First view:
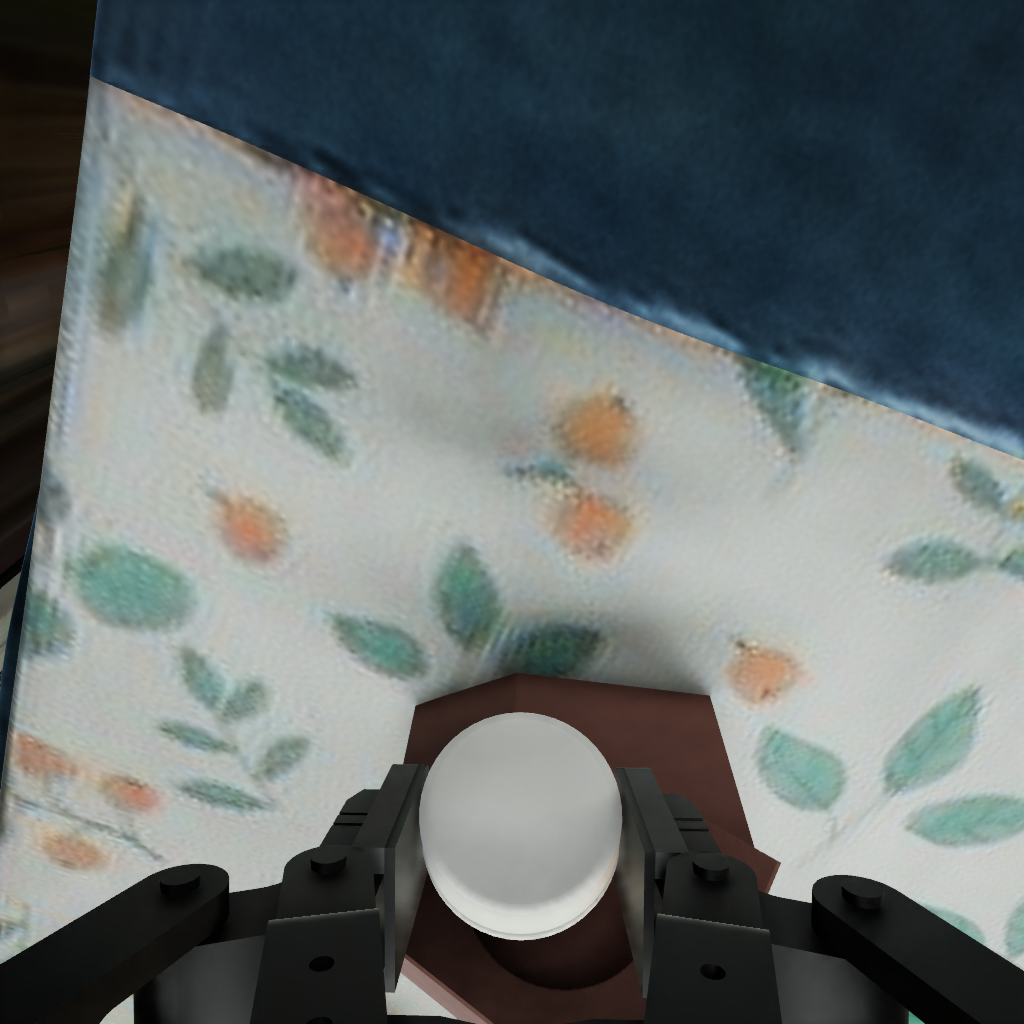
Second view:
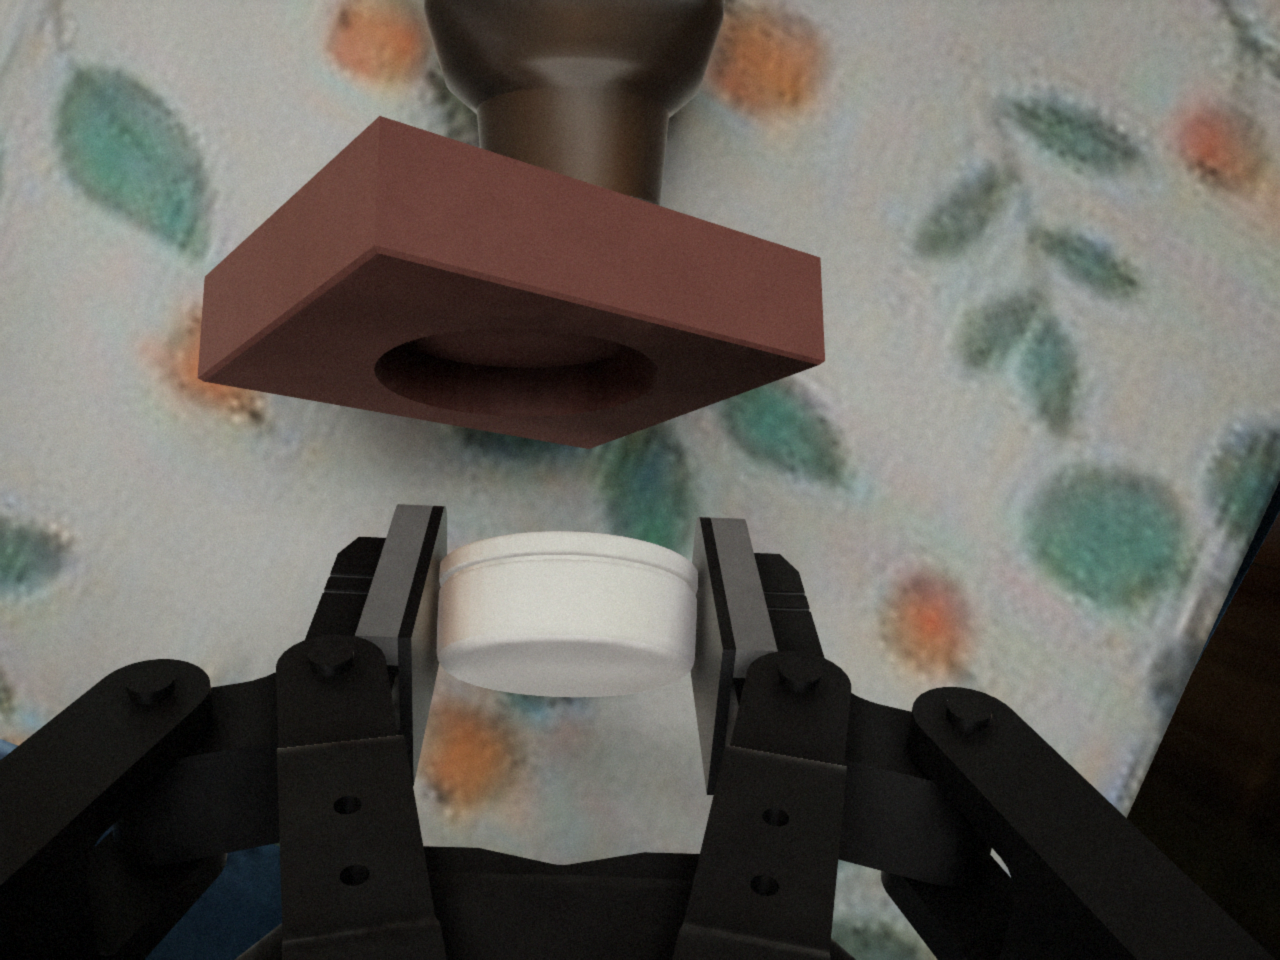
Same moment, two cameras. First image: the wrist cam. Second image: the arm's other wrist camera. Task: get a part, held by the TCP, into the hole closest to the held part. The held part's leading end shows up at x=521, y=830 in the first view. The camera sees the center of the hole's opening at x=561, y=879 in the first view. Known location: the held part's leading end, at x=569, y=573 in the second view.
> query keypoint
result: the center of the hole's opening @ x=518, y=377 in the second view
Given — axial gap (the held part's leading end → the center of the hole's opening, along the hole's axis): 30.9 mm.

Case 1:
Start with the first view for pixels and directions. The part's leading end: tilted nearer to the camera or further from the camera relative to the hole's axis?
further
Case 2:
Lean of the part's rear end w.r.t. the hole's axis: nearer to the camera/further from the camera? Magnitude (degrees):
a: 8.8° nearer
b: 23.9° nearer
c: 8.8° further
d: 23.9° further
a
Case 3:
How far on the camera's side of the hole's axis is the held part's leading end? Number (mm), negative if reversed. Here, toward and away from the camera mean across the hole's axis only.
3
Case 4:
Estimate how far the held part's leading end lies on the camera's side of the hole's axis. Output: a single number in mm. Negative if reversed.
3
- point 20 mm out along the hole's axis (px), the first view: x=561, y=837
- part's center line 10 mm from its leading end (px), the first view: x=520, y=812
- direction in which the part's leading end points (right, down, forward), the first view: [0.02, 0.64, 0.77]
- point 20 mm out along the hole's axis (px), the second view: x=517, y=505
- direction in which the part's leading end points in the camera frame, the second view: [0.01, -0.93, 0.38]
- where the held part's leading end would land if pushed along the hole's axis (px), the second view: x=569, y=370
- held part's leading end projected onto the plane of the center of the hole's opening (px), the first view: x=526, y=896
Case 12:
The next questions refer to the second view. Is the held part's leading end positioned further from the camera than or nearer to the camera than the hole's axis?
nearer
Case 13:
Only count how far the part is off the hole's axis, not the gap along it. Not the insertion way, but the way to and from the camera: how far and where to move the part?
4 mm farther from the camera
